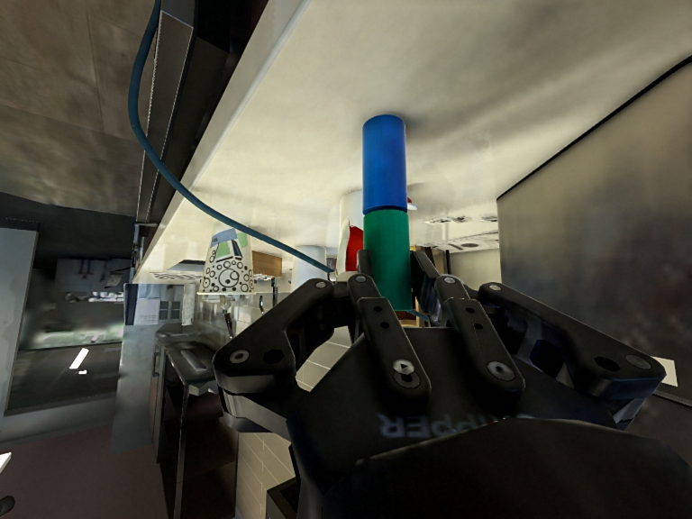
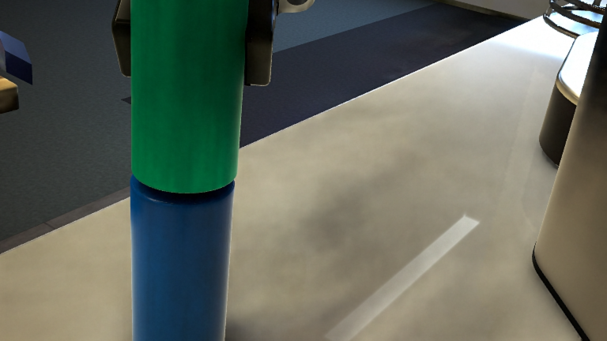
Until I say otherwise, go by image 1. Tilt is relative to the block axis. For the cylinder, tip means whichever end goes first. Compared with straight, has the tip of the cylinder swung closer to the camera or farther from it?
farther
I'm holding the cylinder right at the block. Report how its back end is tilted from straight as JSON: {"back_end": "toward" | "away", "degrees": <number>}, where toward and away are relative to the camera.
{"back_end": "toward", "degrees": 3}
